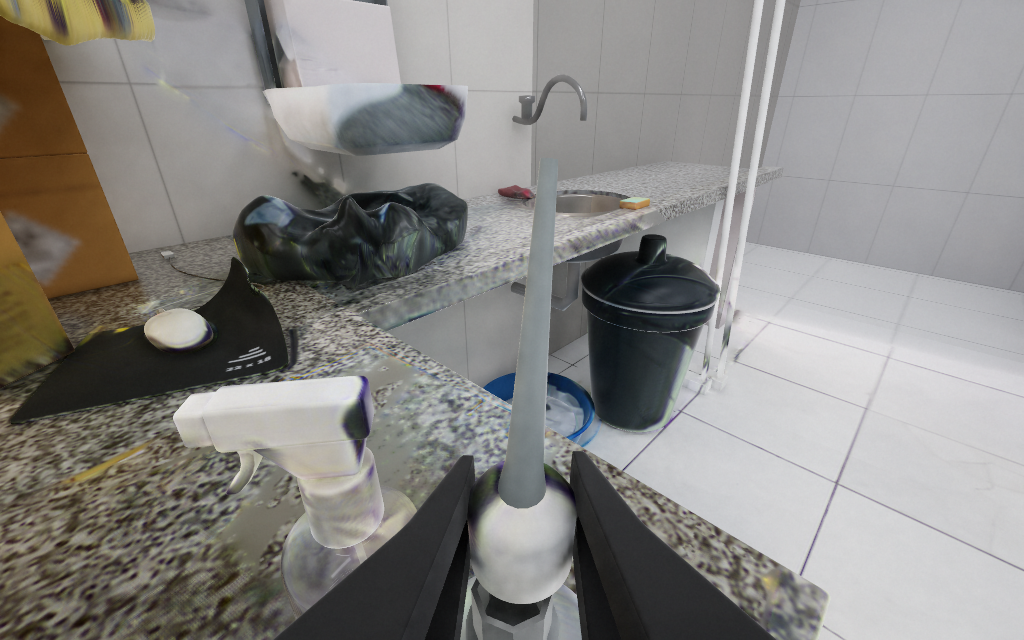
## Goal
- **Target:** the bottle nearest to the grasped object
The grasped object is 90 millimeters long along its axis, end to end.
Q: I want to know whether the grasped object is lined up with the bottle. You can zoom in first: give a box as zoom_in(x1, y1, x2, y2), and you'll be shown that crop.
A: zoom_in(230, 150, 720, 640)
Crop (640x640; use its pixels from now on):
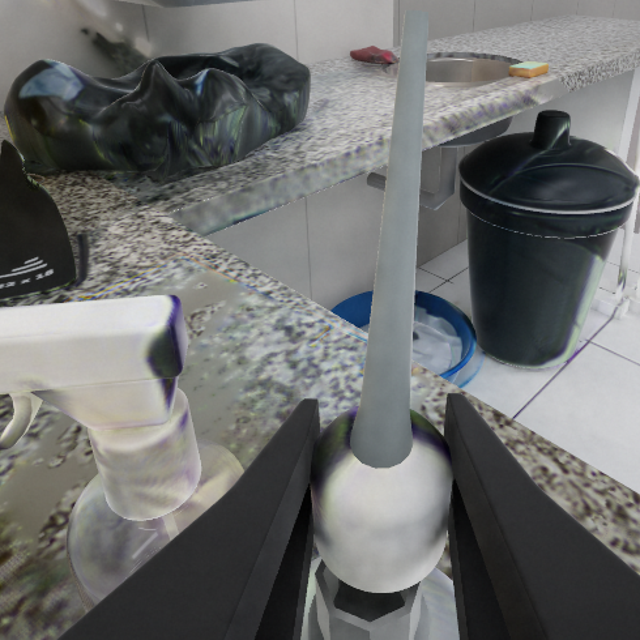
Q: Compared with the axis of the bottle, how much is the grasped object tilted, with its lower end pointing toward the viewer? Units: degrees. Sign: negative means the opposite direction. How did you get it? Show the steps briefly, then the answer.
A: If it were straight, the grasped object would be seen about 36° from end-on
It's seen about 32° from end-on
Its upper end leans 36 - 32 = 4° toward the viewer, so its lower end points away from the viewer
Final answer: -4
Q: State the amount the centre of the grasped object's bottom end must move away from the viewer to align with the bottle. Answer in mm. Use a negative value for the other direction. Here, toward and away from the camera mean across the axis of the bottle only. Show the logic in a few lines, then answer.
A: Lower end at (380, 523), bottle at (368, 572)
Gap along the axis ≈ 6.4 mm
Pushed straight on, it lands at (380, 545)
Its miss has a component of 27.3 px away from the viewer
Scale that way ≈ 5.1 px/mm
Offset = 27.3 / 5.1 = 5.4 mm
Final answer: -5.4
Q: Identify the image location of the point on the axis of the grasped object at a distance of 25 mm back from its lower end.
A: (381, 433)
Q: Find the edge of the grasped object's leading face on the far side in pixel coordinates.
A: (380, 465)
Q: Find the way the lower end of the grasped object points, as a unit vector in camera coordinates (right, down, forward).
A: [0.00, 0.86, 0.50]
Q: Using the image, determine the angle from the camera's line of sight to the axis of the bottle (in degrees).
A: 32
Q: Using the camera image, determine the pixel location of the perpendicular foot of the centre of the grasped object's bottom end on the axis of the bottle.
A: (368, 550)
